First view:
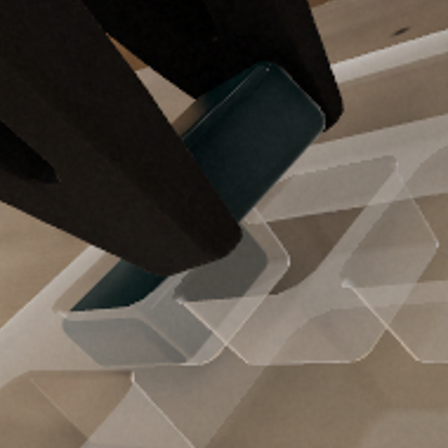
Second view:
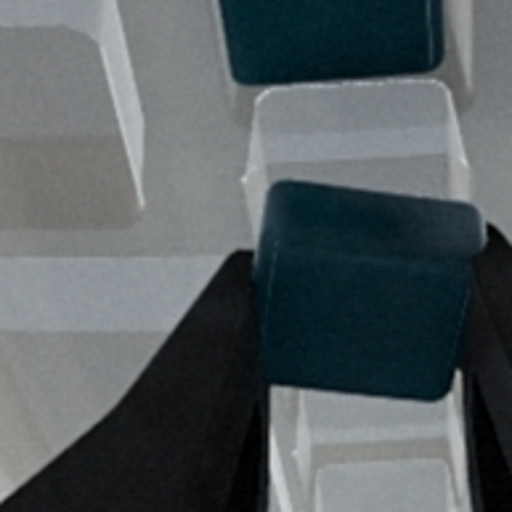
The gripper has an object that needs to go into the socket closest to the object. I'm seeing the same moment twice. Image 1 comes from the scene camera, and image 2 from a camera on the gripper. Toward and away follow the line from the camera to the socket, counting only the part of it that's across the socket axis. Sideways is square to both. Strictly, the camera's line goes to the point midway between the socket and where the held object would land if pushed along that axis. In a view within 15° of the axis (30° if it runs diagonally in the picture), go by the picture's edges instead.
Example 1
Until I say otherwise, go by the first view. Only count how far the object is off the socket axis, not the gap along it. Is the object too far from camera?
Yes

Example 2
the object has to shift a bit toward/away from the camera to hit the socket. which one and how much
toward, 2 mm

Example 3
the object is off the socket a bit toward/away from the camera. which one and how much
away, 2 mm

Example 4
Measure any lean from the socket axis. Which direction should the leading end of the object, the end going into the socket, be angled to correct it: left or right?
left

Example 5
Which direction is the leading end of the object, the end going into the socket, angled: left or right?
right

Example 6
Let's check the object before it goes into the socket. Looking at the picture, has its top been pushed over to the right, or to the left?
Left

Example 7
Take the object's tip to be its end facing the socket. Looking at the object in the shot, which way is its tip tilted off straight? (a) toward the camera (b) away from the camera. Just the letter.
a

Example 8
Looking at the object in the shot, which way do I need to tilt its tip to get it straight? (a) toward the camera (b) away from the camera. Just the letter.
b

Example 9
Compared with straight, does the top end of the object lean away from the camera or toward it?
away

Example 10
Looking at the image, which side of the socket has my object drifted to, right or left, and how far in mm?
Left, 1 mm

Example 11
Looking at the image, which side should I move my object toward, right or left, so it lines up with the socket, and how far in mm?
Right, 1 mm
